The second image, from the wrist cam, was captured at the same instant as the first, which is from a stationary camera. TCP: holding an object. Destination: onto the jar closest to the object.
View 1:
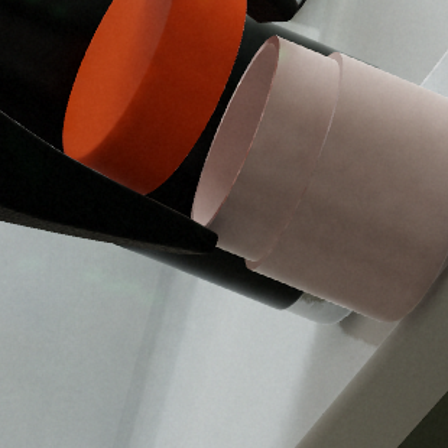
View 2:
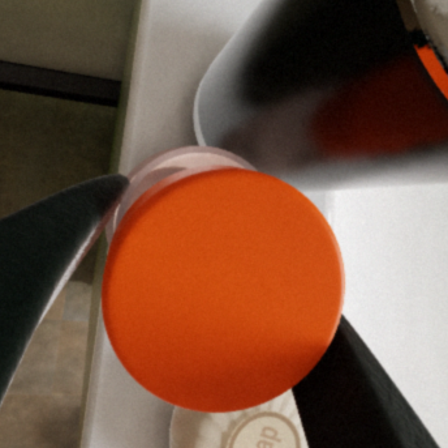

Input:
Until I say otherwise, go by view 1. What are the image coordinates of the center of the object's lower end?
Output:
x=185, y=86
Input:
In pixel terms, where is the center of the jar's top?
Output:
x=234, y=136
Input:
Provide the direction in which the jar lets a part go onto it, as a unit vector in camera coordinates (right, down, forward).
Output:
[0.91, 0.37, 0.16]
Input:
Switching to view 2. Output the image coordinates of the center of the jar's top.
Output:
x=202, y=231
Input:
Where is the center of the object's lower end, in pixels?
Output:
x=215, y=272
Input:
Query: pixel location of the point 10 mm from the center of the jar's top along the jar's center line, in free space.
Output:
x=210, y=233
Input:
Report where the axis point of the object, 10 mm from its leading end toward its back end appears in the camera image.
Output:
x=223, y=284
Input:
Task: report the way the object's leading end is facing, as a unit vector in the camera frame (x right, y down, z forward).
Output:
[-0.16, -0.09, 0.98]
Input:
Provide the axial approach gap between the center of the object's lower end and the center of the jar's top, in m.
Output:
0.0161
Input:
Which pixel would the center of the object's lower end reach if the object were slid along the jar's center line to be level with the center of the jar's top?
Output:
x=200, y=263
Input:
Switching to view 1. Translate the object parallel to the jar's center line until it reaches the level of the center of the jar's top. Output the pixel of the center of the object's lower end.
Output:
x=249, y=112
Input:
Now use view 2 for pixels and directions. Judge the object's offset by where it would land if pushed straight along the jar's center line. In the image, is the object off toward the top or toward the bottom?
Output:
Bottom
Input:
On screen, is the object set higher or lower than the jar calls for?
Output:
lower
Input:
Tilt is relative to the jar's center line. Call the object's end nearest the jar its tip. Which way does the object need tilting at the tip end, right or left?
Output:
Left
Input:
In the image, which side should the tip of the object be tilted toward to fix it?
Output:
Left
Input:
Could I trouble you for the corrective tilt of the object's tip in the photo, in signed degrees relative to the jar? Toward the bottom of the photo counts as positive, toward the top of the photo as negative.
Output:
+8°
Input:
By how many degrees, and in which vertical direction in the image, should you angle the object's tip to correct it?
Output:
8° down
